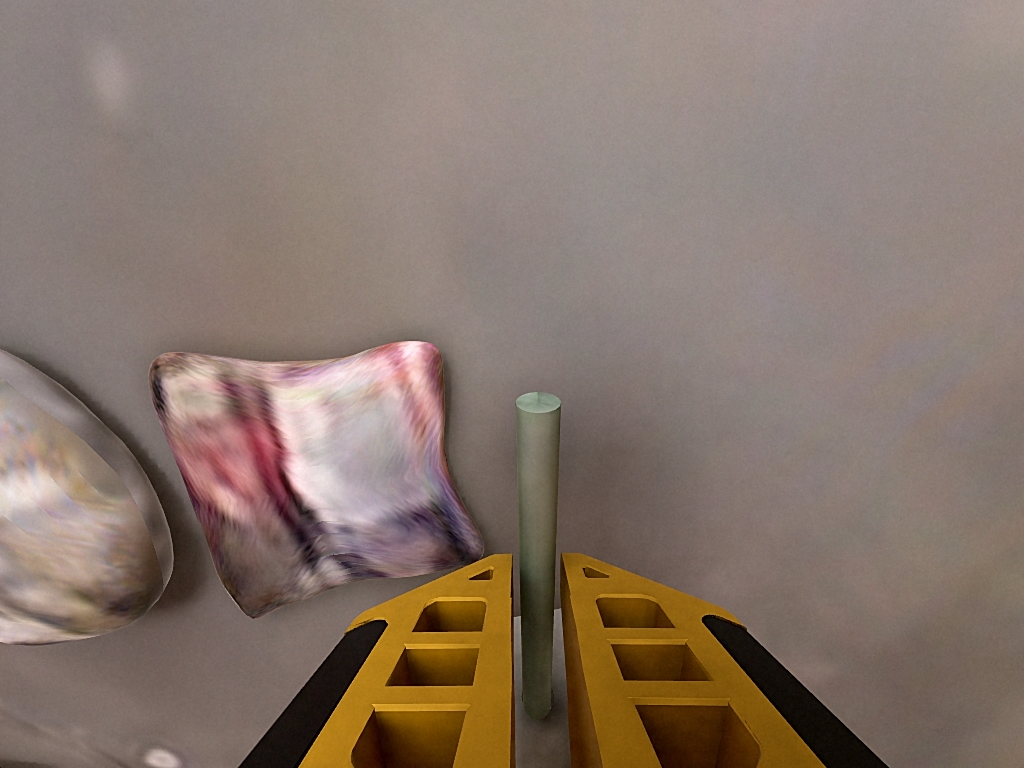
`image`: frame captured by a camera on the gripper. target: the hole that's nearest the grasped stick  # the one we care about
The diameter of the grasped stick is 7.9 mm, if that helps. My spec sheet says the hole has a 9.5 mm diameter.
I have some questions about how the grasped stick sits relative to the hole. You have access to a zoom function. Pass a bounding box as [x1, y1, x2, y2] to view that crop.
[460, 568, 660, 768]
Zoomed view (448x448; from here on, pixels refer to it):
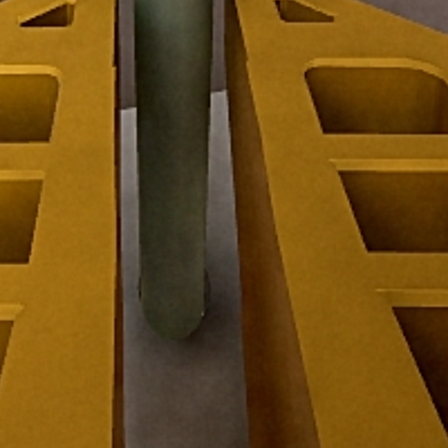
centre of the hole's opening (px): (174, 286)
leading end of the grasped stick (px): (172, 301)
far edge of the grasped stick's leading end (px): (171, 265)
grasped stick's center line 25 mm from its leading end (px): (172, 181)
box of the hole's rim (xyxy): [137, 247, 211, 329]
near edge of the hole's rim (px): (175, 329)
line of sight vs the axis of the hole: 31 deg
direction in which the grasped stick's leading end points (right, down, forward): [0.03, 0.91, 0.42]
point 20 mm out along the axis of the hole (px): (172, 179)
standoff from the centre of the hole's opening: 3.4 mm
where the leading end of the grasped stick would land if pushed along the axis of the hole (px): (172, 318)
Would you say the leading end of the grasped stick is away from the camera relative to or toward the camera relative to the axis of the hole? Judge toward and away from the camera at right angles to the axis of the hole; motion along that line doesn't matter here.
toward
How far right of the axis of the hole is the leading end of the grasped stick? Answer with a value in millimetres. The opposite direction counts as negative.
-0.3
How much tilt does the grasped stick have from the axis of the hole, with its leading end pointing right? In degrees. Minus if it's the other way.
-1
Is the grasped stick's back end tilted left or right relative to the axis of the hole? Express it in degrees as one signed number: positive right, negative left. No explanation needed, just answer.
1
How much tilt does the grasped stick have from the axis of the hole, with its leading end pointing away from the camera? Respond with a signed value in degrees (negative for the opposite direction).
6
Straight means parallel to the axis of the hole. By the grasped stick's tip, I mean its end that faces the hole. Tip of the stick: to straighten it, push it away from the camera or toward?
Toward
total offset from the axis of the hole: 3.7 mm
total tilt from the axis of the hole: 6 deg
